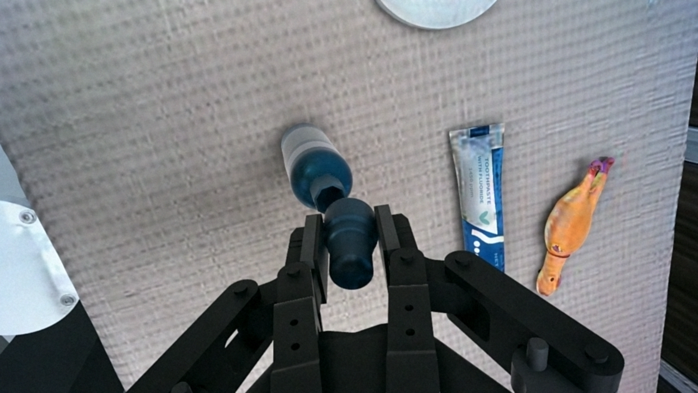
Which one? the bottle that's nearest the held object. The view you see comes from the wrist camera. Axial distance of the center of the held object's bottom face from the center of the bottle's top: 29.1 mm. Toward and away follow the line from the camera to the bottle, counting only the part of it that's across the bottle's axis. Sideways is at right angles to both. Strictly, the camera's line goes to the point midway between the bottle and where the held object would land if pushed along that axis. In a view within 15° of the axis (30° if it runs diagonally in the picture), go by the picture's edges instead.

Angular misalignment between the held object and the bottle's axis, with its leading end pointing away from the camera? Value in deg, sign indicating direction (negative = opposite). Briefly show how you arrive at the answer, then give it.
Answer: Leading end at (350, 219)
30 mm back along its center line: (352, 256)
If it were straight, that would be at (365, 247)
The difference has a component of 2.7 px away from the camera
At about 2.11 px/mm, that's 2.7 / 2.11 = 1.3 mm
Its tail end leans asin(1.3 / 30) = 2° that way, so its leading end points toward the camera
Final answer: -2
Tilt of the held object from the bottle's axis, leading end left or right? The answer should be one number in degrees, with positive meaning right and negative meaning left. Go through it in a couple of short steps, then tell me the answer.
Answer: Leading end at (350, 219)
30 mm back along its center line: (352, 256)
If it were straight, that would be at (365, 247)
The difference has a component of 15.4 px left
At about 2.43 px/mm, that's 15.4 / 2.43 = 6.3 mm
Its tail end leans asin(6.3 / 30) = 12° that way, so its leading end points right
Final answer: 12
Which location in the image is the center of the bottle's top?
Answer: (331, 199)
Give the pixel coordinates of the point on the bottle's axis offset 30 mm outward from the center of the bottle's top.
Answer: (342, 221)
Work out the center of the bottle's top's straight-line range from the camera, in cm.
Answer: 22.3 cm
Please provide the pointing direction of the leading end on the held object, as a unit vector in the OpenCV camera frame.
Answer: [-0.04, -0.46, 0.89]
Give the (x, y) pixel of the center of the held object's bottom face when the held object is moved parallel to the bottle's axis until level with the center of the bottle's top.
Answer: (338, 198)
